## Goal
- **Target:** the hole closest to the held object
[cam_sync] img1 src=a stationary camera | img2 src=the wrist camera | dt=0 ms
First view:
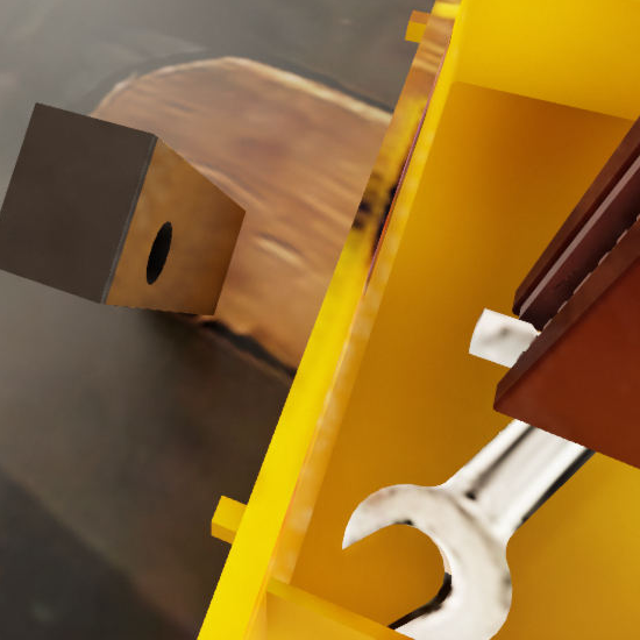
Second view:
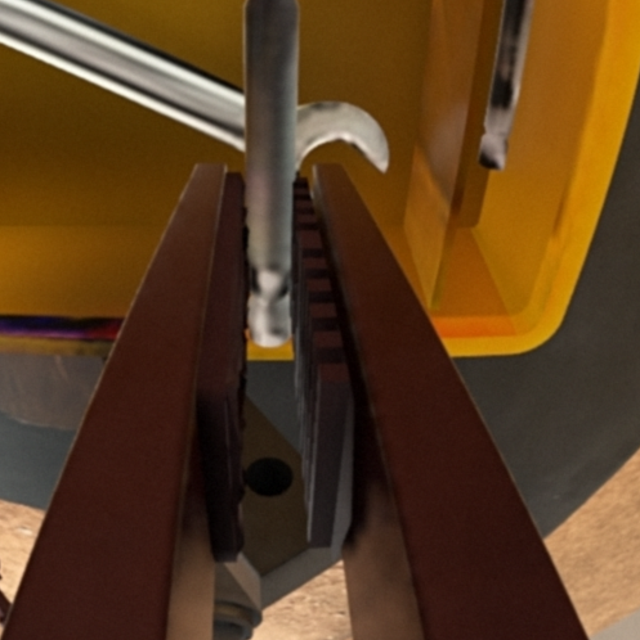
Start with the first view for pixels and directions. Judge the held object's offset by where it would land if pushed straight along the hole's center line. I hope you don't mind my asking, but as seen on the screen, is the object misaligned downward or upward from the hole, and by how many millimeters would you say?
Upward, 2.8 mm
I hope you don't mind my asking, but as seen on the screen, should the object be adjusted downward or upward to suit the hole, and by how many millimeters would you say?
Downward, 2.8 mm
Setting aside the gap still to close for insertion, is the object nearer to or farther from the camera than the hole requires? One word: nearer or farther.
nearer
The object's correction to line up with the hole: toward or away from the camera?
Away
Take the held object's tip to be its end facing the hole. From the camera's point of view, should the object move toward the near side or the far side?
Toward the far side.
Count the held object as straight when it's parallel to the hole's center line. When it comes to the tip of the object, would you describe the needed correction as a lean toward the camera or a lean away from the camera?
Away
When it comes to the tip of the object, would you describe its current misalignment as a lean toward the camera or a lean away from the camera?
Toward
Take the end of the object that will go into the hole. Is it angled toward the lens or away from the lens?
Toward the lens
